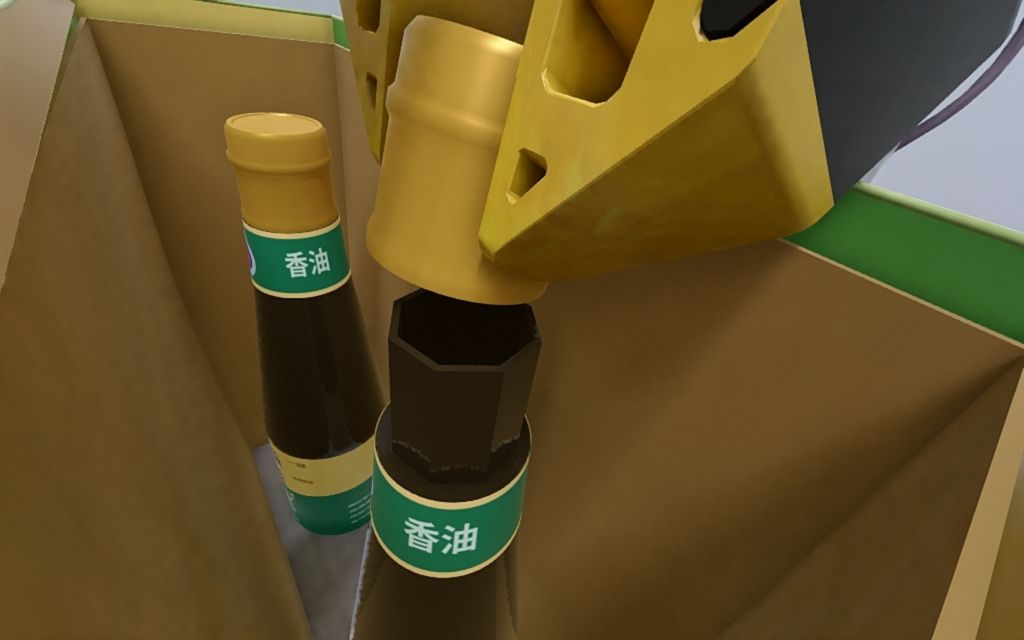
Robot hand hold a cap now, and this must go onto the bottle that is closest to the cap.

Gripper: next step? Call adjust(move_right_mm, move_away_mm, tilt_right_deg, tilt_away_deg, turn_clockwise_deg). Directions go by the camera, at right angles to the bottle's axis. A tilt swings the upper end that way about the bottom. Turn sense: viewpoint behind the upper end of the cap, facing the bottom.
adjust(2.1, -8.4, -10, -9, 0)
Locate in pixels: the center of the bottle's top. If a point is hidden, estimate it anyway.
[466, 320]
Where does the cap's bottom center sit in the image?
[460, 259]
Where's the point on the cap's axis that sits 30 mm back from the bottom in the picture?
[507, 83]
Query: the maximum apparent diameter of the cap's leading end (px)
186 px
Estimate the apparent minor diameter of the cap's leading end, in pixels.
65 px
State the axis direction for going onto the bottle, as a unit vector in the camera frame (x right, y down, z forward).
[-0.13, 0.80, 0.59]
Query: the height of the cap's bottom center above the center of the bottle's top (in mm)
7.7 mm
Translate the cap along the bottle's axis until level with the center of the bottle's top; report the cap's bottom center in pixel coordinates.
[457, 293]
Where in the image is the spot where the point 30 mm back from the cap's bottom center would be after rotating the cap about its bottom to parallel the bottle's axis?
[473, 76]
